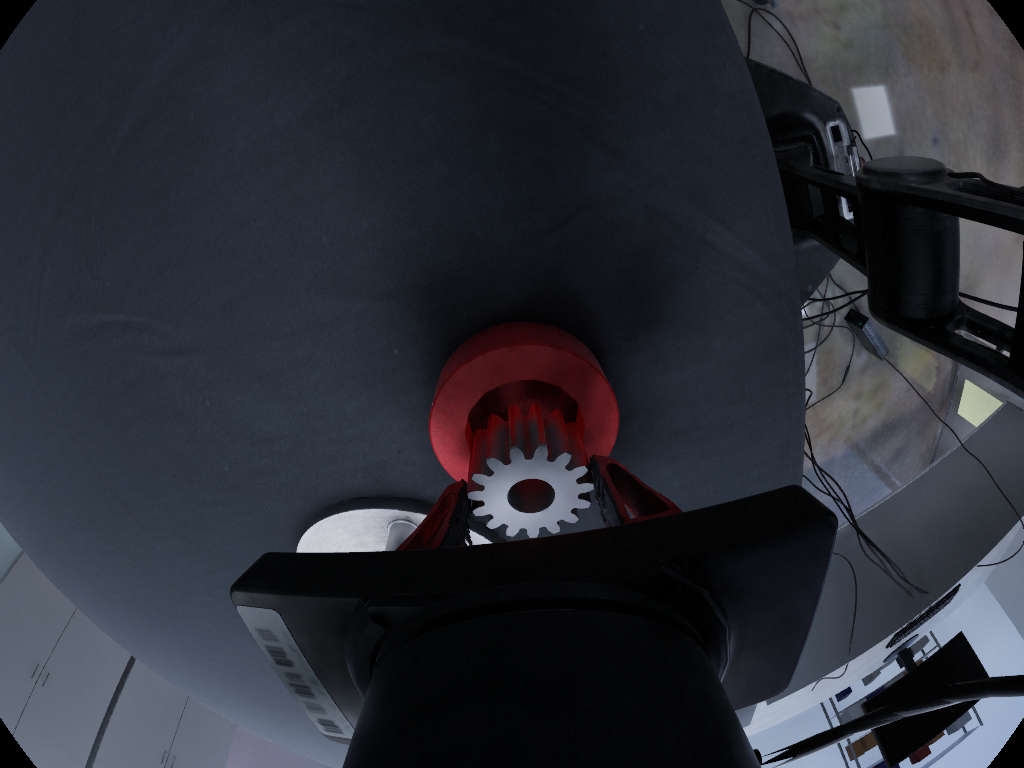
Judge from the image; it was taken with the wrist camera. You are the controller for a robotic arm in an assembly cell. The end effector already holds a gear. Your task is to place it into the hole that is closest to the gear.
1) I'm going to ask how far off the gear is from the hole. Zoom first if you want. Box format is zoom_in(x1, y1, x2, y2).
zoom_in(400, 340, 620, 560)
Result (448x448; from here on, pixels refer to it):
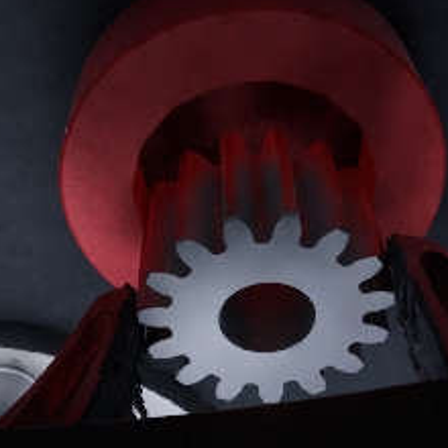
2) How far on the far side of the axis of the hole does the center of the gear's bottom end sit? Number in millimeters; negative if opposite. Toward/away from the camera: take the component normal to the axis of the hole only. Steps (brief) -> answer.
Leading end at (259, 225), hole at (255, 190)
Gap along the axis ≈ 3.0 mm
Pushed straight in, it lands at (258, 216)
Its miss has a component of 26.3 px away from the camera
Scale that way ≈ 4.36 px/mm
Offset = 26.3 / 4.36 = 6.0 mm
Final answer: 6.0
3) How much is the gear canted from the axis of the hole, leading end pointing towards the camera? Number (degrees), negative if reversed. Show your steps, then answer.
If it were straight, the gear would be seen about 37° from end-on
It's seen about 37° from end-on
Its tail end leans 37 - 37 = 0°
Final answer: 0
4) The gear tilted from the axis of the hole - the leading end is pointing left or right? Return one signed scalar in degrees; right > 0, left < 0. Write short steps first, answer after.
Leading end at (259, 225)
20 mm back along its center line: (265, 297)
If it were straight, that would be at (267, 296)
The difference has a component of 2.1 px left
At about 6.01 px/mm, that's 2.1 / 6.01 = 0.3 mm
Its tail end leans asin(0.3 / 20) = 1° that way, so its leading end points right
Final answer: 1
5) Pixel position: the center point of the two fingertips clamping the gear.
(262, 264)
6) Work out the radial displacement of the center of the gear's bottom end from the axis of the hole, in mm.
6.0
